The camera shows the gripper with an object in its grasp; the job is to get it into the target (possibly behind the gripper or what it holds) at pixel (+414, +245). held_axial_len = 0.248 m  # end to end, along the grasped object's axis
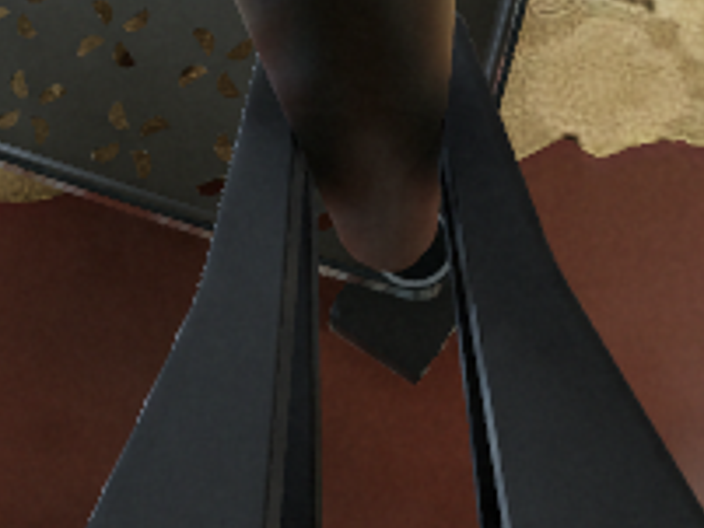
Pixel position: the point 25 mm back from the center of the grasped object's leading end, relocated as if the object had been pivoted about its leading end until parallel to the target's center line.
(384, 212)

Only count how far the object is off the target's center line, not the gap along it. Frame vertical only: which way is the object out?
Toward the bottom

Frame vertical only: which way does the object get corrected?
Toward the top

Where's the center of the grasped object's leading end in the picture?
(389, 235)

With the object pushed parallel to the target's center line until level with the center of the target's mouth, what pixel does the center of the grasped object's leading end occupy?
(395, 256)

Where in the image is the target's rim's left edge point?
(380, 247)

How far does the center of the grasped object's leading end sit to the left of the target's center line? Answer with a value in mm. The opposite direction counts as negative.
4

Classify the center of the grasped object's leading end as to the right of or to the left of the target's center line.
left
